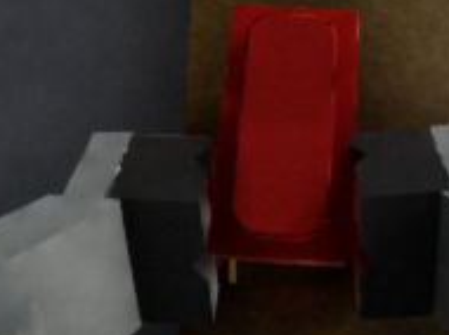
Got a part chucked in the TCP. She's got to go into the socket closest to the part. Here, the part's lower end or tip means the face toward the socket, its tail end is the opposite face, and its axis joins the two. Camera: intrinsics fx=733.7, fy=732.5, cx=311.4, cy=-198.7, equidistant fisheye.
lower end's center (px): [288, 144]
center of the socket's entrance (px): [291, 170]
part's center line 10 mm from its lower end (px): [286, 128]
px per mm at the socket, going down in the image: 6.6
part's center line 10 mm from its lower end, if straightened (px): [285, 122]
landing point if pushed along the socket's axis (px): [291, 164]

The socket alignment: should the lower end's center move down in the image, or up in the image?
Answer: down

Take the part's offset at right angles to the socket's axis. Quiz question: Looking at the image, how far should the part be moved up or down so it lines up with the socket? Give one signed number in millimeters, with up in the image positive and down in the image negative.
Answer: -1 mm

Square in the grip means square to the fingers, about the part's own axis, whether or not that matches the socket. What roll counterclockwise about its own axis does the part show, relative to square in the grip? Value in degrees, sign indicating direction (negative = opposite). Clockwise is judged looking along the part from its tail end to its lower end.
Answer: -6

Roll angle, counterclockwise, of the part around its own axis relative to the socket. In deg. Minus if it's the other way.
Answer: -5

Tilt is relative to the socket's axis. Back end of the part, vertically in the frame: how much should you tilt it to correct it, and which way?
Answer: 4°, up

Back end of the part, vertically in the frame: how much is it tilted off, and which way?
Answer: 4°, down
